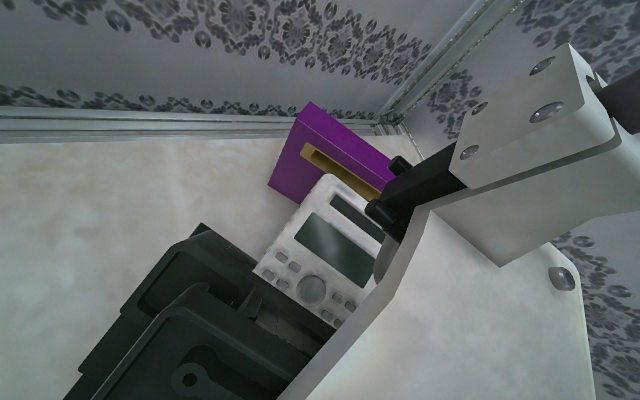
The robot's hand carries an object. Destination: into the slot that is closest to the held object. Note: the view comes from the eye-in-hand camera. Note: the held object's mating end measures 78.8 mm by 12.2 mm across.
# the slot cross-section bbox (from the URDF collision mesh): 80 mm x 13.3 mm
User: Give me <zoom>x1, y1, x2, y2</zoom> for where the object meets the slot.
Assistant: <zoom>230, 30, 540, 340</zoom>
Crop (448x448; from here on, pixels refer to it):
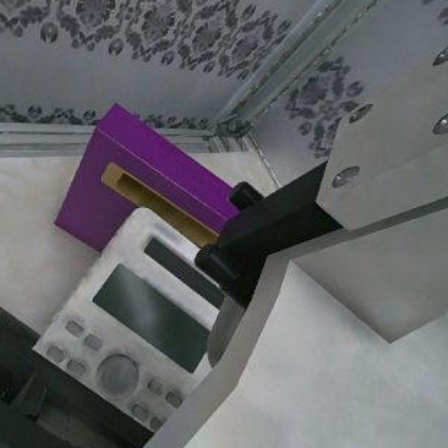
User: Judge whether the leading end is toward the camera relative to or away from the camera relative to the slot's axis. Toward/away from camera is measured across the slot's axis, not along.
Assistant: Away
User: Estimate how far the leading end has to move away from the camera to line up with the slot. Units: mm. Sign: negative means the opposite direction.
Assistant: -8
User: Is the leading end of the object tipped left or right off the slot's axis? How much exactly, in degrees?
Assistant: Right, 15 deg
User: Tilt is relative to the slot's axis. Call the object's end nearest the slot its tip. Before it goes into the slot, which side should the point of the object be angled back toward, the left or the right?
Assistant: It should be angled back toward the left.
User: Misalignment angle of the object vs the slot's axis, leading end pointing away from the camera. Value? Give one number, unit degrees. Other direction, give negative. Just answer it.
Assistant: -18
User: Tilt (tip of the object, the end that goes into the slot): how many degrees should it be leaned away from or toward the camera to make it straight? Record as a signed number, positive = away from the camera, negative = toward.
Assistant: 18°
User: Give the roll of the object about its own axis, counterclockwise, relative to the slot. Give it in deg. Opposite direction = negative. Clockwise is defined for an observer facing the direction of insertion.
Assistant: 2
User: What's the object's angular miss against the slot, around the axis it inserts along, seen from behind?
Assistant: 2 degrees counterclockwise
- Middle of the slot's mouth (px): (182, 222)
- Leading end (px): (197, 250)
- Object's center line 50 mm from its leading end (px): (142, 331)
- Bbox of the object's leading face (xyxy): [139, 204, 256, 292]
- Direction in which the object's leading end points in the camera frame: [0.58, -0.79, 0.20]
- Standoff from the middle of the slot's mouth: 8 mm
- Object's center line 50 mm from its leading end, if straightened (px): (169, 339)
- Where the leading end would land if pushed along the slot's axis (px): (200, 238)
